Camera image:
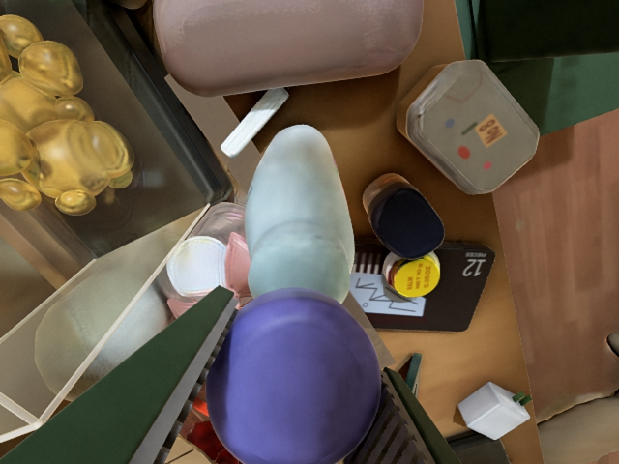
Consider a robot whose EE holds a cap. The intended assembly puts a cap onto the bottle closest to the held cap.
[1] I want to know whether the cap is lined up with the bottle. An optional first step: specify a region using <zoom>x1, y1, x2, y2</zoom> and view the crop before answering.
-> <zoom>100, 124, 440, 464</zoom>
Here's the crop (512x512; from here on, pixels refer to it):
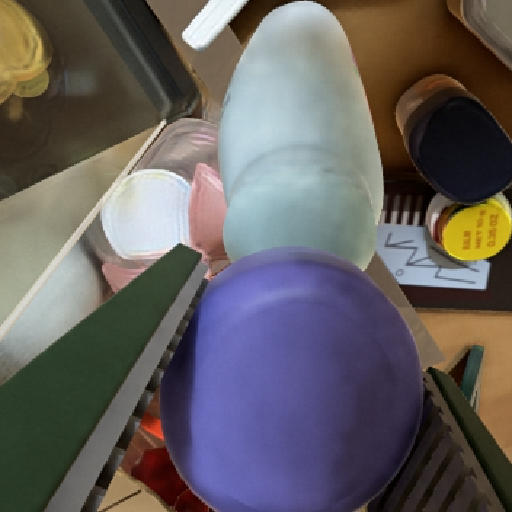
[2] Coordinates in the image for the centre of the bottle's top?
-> [300, 239]
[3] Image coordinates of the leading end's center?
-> [290, 359]
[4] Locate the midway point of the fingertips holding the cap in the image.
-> [289, 371]
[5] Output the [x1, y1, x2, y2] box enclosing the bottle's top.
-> [222, 171, 376, 297]
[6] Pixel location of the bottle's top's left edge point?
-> [221, 235]
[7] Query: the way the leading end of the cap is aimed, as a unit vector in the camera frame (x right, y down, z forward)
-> [-0.10, 0.00, 0.99]
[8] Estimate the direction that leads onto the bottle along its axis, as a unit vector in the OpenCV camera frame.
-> [-0.01, -0.45, 0.89]
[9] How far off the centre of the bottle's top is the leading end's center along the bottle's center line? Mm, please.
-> 32.6 mm
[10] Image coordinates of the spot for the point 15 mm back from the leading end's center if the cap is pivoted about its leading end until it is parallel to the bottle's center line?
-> [286, 439]
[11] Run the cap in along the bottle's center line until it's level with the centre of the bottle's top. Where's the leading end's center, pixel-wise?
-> [296, 250]
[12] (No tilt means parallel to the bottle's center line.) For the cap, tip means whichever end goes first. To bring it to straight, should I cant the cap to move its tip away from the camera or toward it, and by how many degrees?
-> Tip toward the camera, 27°
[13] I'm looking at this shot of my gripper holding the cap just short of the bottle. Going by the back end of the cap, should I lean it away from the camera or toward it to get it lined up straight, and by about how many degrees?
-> Away from the camera, 27°
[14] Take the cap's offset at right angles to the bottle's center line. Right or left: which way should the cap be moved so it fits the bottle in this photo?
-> right
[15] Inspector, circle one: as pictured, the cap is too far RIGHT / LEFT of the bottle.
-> Left
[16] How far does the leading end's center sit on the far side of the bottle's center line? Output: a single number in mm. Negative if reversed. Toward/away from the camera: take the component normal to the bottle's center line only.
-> 3.4
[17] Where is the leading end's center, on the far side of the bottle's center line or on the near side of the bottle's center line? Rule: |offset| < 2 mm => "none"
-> Far side
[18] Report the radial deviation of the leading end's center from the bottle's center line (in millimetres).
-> 3.5 mm
